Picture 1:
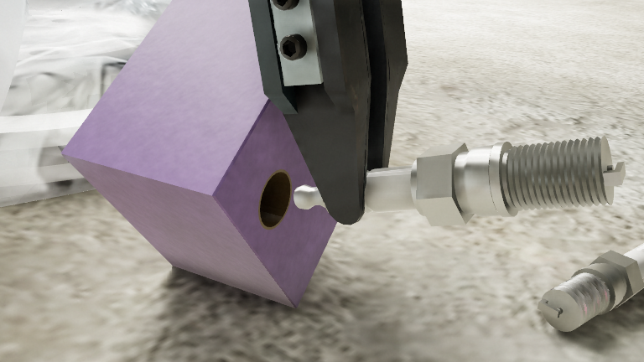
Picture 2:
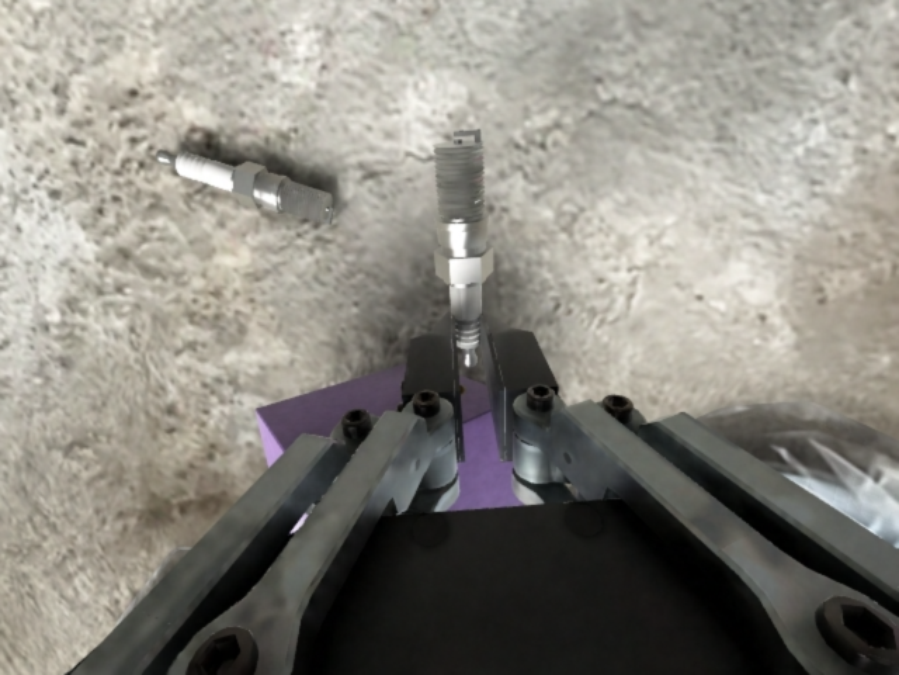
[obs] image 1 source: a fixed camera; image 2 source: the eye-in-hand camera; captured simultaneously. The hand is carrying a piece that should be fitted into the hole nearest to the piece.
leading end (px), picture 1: (299, 197)
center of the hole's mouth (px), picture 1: (275, 199)
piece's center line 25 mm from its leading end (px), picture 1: (387, 189)
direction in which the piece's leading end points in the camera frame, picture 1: [-0.84, 0.09, 0.53]
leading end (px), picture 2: (469, 362)
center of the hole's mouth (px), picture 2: (444, 391)
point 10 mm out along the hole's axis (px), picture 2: (442, 367)
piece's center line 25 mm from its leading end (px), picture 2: (466, 303)
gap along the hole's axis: 14 mm
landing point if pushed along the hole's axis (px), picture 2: (471, 396)
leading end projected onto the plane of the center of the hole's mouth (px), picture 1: (255, 185)

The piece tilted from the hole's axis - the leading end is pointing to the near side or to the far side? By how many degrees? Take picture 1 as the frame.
9° to the far side

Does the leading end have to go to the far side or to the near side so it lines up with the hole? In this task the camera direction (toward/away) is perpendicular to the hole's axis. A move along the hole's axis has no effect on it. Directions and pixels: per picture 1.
far side

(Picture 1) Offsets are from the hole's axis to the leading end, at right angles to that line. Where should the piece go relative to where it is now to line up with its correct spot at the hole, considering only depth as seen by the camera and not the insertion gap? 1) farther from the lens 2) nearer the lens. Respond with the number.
1

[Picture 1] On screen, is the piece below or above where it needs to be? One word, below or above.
above

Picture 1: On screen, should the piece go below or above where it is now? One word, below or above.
below

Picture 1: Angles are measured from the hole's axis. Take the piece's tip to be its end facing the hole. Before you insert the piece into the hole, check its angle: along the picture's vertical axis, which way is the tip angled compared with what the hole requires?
Down

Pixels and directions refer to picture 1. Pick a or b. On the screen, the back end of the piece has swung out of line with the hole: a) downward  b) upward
b
